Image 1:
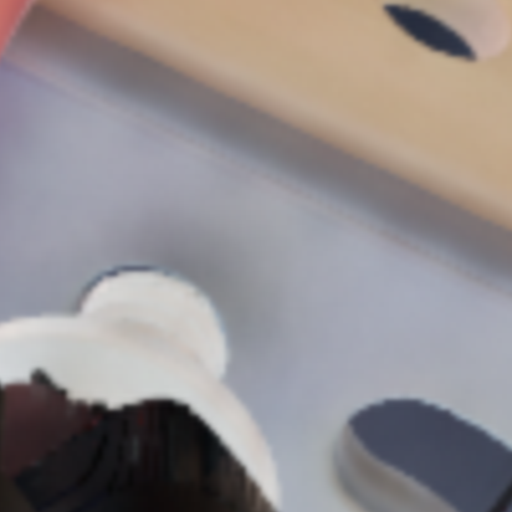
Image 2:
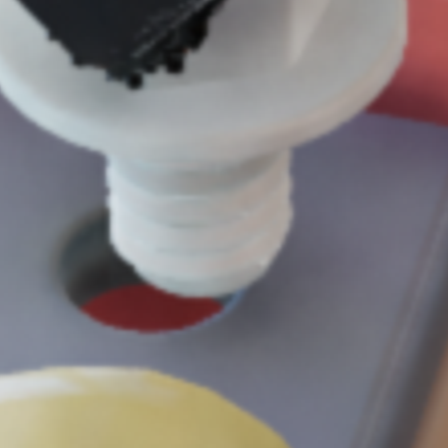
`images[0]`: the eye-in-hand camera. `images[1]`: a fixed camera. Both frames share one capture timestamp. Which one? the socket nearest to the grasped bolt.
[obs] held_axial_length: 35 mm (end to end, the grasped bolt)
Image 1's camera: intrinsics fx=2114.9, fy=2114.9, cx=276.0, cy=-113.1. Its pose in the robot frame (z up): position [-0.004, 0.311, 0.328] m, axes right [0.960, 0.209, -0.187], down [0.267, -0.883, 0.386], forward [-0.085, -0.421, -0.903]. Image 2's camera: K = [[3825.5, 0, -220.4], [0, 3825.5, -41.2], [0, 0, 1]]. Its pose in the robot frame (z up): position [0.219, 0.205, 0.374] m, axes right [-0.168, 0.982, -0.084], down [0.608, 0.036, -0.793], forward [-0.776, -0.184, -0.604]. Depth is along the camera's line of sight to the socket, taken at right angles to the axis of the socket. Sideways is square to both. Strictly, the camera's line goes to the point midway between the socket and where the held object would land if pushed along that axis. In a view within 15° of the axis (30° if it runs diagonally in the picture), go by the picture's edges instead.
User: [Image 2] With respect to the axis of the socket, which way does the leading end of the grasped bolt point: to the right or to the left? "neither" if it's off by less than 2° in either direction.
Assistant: neither

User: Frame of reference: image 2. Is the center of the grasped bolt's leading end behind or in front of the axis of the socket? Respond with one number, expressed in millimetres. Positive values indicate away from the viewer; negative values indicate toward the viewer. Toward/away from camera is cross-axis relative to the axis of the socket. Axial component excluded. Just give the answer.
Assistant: -1.5

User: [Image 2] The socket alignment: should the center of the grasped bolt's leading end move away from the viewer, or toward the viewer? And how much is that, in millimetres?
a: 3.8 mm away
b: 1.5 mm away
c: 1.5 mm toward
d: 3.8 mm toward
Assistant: b

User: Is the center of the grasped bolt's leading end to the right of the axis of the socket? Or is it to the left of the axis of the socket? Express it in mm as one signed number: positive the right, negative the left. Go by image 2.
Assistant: 4.4

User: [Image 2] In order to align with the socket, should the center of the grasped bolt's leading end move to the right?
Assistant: no

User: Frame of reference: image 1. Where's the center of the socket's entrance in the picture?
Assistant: (145, 334)

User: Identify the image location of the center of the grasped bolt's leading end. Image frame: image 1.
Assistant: (154, 322)

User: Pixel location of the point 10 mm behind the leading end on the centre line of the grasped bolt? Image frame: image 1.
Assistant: (127, 383)

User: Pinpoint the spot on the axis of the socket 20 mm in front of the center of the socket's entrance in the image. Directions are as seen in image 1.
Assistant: (93, 458)

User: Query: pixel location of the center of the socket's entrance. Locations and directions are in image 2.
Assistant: (151, 266)

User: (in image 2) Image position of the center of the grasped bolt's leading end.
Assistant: (202, 245)

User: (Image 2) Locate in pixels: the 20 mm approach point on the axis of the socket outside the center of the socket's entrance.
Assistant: (144, 85)

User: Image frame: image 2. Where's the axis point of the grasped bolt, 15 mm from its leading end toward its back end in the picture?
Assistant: (197, 106)

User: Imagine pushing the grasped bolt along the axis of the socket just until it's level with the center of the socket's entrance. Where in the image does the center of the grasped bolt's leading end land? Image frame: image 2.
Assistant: (203, 277)

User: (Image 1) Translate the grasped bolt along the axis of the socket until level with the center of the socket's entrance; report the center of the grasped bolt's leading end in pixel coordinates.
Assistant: (163, 301)
